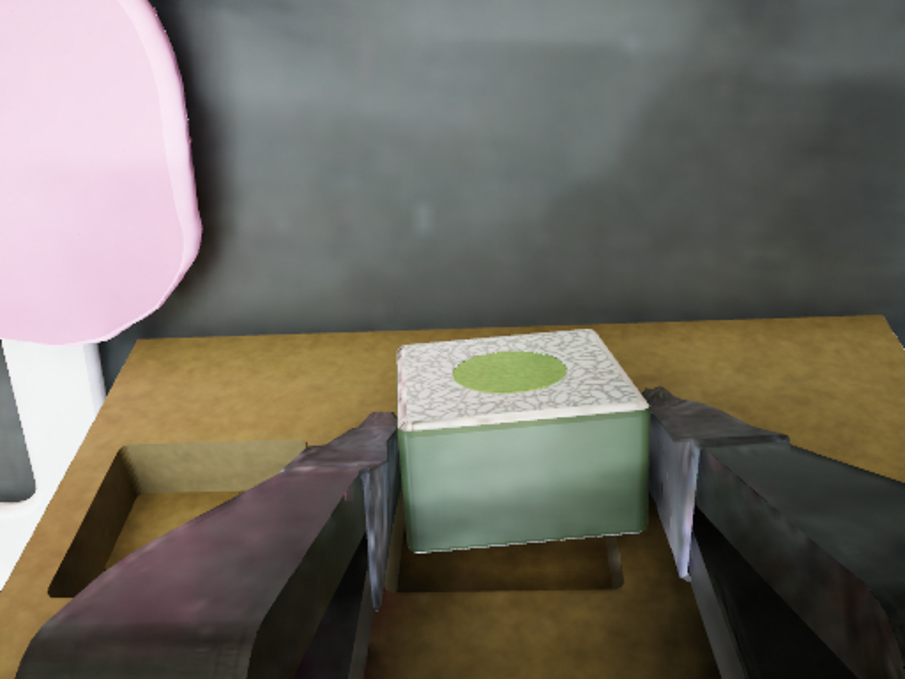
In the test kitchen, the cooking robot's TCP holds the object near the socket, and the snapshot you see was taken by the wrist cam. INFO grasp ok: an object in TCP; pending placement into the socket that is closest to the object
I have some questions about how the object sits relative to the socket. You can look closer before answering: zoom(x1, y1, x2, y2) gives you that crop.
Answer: zoom(290, 179, 790, 679)
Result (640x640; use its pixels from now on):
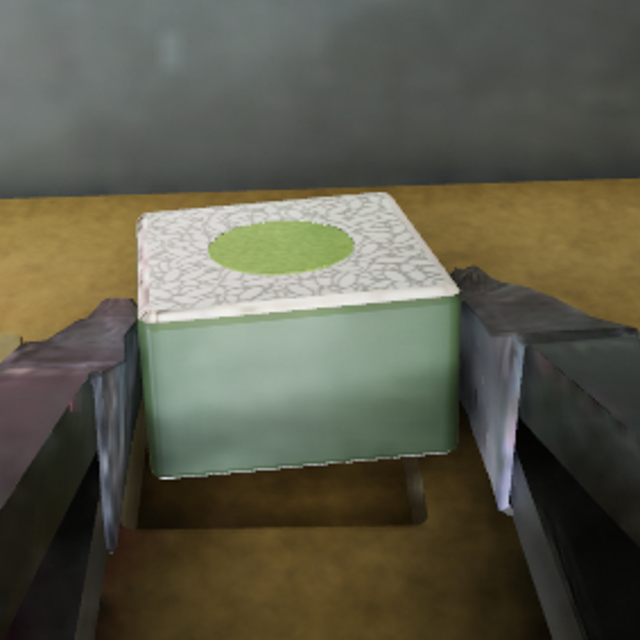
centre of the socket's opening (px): (270, 418)
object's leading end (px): (286, 388)
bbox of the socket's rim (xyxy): [118, 323, 429, 530]
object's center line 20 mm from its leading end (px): (282, 255)
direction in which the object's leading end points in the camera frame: [0.05, 0.92, 0.39]
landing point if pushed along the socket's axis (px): (287, 417)
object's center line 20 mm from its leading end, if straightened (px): (283, 272)
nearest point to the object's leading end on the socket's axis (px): (268, 389)
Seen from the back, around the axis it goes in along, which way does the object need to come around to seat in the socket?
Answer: Clockwise
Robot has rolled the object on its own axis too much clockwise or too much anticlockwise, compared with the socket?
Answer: anticlockwise
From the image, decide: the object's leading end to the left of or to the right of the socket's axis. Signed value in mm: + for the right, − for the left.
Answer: 2.4
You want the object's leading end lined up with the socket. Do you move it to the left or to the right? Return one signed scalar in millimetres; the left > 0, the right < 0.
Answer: 2.4
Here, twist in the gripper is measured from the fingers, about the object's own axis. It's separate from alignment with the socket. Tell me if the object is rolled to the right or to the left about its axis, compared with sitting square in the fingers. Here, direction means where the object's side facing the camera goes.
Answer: right
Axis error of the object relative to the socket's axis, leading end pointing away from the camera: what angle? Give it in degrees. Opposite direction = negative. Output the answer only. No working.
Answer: -12
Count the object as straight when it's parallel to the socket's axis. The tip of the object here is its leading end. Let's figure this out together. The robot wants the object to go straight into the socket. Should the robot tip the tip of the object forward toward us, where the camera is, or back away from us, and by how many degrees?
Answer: Back away from us, 12 degrees.
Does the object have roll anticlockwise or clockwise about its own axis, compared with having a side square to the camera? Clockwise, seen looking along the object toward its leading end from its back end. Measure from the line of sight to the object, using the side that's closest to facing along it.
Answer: anticlockwise
